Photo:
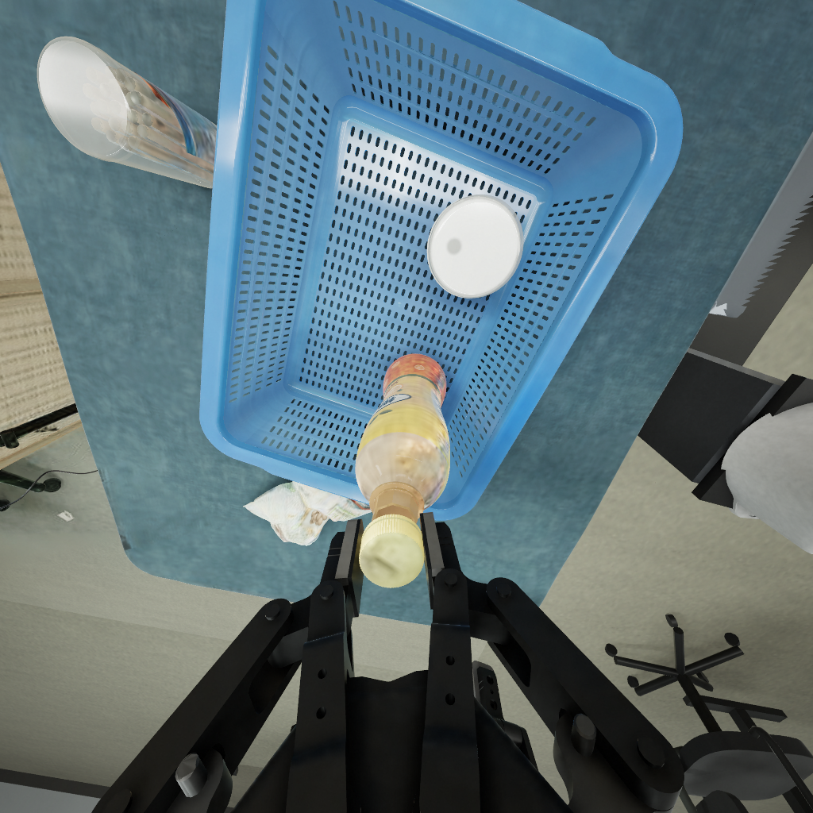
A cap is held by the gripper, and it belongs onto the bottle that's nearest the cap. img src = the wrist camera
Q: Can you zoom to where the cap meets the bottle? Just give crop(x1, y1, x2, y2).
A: crop(310, 450, 450, 590)
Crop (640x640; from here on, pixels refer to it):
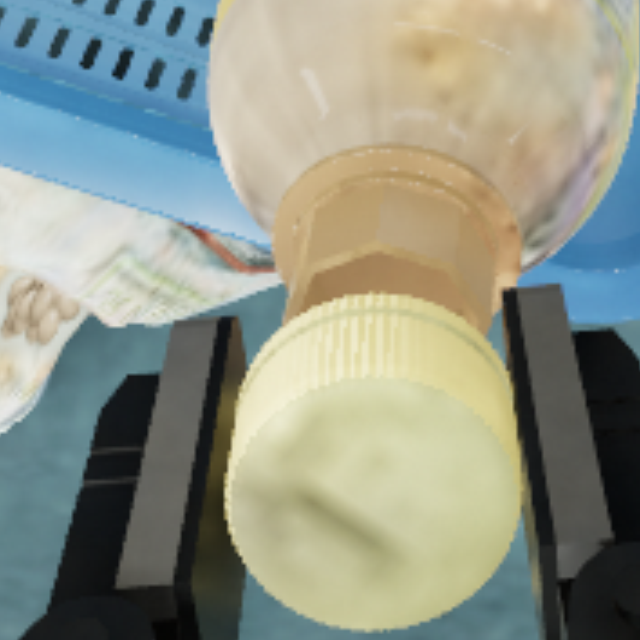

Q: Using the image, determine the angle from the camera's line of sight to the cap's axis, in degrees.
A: 35

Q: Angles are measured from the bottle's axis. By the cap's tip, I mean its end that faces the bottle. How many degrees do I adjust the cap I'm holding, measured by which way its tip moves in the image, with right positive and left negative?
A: 4°

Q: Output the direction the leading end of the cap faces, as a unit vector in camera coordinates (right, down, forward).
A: [-0.04, -0.20, 0.98]

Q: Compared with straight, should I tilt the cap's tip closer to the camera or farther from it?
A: Closer to the camera.

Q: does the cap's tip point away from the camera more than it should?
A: yes

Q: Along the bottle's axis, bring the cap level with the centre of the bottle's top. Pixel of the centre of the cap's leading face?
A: (390, 313)

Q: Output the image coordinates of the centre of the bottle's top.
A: (385, 324)

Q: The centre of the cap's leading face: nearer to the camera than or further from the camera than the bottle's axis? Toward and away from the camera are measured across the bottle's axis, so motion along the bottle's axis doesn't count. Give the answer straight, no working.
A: Nearer

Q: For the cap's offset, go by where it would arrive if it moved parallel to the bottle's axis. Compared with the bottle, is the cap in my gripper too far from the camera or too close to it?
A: It's too close to the camera.

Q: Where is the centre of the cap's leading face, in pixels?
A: (377, 420)

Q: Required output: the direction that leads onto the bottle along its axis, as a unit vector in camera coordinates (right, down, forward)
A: [0.06, -0.43, 0.90]
